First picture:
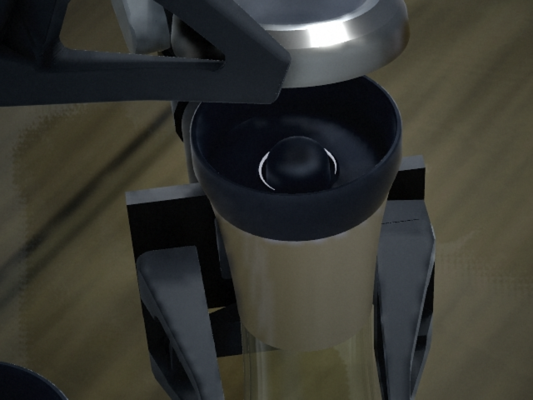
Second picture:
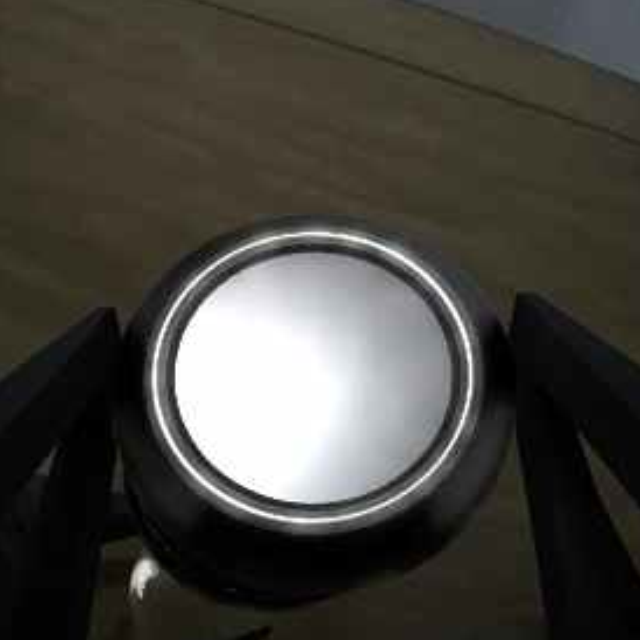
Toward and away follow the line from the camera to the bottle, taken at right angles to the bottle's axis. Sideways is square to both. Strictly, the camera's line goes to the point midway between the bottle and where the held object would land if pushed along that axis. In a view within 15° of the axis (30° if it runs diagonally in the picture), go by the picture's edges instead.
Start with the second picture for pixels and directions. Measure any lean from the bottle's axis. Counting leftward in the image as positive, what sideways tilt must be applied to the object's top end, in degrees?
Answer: -10°
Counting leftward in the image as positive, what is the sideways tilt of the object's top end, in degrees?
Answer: 10°
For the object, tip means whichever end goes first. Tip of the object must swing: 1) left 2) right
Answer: 1
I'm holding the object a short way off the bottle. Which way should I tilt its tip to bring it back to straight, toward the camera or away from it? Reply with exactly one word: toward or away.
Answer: toward
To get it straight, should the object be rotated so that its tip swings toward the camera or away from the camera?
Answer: Toward the camera
